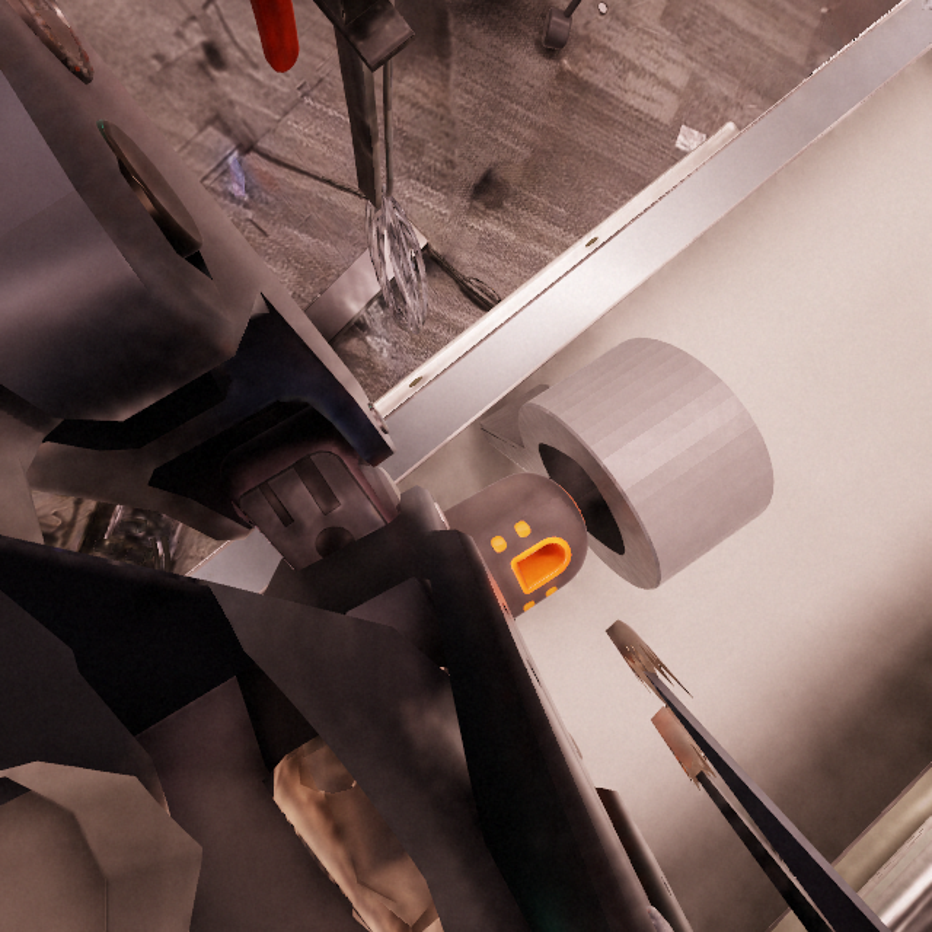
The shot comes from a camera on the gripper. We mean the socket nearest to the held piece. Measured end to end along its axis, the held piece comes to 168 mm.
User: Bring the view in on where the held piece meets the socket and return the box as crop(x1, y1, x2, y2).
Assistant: crop(510, 420, 710, 620)
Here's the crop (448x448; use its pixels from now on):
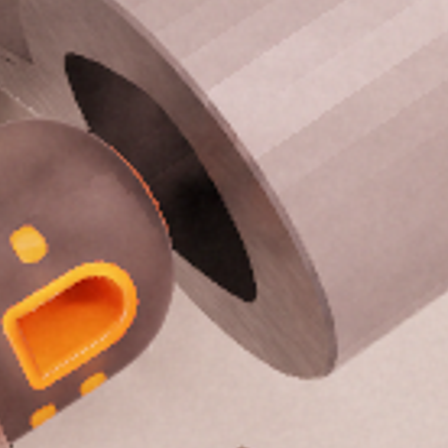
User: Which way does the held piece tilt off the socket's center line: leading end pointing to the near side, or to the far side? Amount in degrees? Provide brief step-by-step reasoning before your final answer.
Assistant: If it were straight, the held piece would be seen about 76° from end-on
It's seen about 69° from end-on
Its back end leans 76 - 69 = 7° to the near side, so its leading end points to the far side
Final answer: 7° to the far side
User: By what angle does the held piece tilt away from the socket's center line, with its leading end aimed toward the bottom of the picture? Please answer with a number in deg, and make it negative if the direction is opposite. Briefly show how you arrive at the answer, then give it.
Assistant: Leading end at x=136, y=191
10 mm back along its center line: x=69, y=234
If it were straight, that would be at x=68, y=236
The difference has a component of 1.6 px toward the top of the picture
At about 8.55 px/mm, that's 1.6 / 8.55 = 0.2 mm
Its back end leans asin(0.2 / 10) = 1° that way, so its leading end points toward the bottom of the picture
Final answer: +1
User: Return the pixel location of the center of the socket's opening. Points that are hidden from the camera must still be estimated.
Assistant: x=153, y=173
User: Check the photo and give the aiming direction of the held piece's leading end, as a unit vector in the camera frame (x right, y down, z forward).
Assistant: [0.85, -0.49, 0.21]
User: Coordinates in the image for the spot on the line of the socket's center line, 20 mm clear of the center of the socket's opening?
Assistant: x=20, y=262
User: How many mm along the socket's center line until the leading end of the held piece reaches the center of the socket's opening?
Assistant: 3.8 mm
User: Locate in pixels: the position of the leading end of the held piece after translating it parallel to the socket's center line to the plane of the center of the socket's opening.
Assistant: x=162, y=174
